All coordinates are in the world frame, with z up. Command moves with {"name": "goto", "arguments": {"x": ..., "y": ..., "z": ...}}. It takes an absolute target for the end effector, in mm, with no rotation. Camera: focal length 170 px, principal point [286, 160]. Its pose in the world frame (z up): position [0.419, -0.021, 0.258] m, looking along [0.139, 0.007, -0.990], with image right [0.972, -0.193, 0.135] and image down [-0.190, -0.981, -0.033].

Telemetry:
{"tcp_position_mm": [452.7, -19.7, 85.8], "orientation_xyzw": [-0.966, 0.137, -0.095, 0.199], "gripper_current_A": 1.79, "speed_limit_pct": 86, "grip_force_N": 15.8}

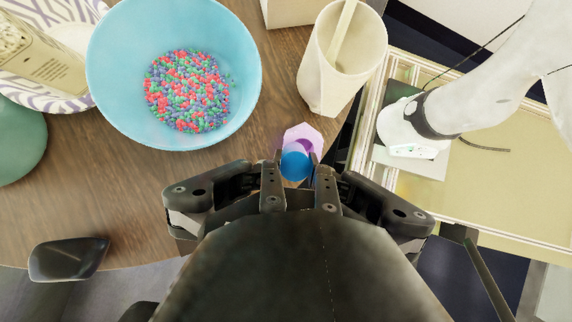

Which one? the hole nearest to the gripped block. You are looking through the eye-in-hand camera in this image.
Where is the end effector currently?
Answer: [452.7, -19.7, 85.8]
